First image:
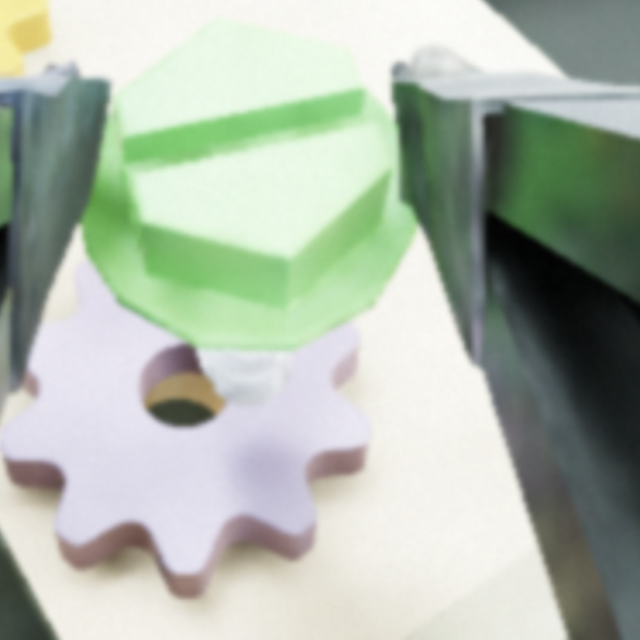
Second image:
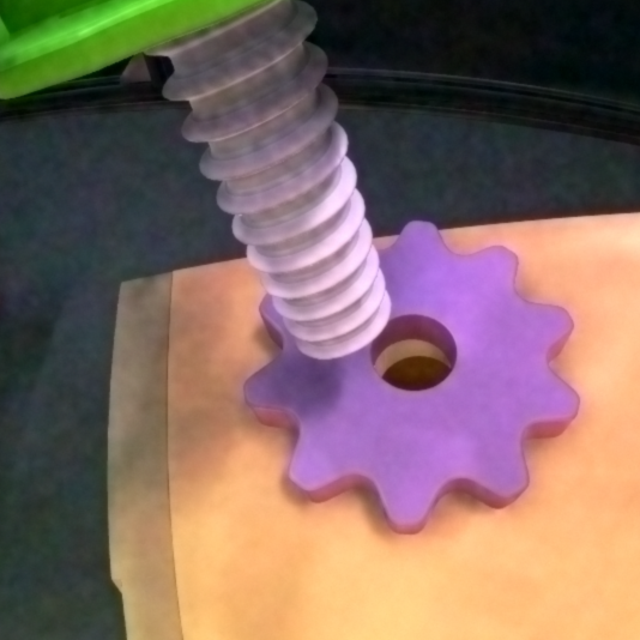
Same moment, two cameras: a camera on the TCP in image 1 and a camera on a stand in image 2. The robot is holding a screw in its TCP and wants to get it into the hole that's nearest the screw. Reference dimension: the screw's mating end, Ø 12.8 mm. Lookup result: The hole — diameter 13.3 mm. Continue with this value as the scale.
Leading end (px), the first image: [248, 366]
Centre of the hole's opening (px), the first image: [185, 384]
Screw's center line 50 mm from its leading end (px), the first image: [255, 181]
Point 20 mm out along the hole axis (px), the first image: [180, 307]
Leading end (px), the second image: [339, 328]
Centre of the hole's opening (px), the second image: [413, 350]
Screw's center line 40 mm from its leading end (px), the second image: [218, 29]
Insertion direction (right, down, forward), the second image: [-0.08, 0.46, 0.88]
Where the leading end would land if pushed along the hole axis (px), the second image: [349, 383]
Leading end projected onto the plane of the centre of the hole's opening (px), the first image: [247, 427]
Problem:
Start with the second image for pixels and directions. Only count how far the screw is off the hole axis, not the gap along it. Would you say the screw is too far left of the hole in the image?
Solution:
Yes
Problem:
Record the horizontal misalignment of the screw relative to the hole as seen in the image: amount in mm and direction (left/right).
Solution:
10.1 mm left
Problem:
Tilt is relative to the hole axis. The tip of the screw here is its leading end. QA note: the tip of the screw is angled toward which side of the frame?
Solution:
Right
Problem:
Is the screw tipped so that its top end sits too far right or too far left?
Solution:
left
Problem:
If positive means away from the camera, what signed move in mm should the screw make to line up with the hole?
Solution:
+4.9 mm
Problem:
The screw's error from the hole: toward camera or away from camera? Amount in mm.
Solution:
Toward camera, 4.9 mm.
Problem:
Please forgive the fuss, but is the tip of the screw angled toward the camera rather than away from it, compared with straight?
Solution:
Yes
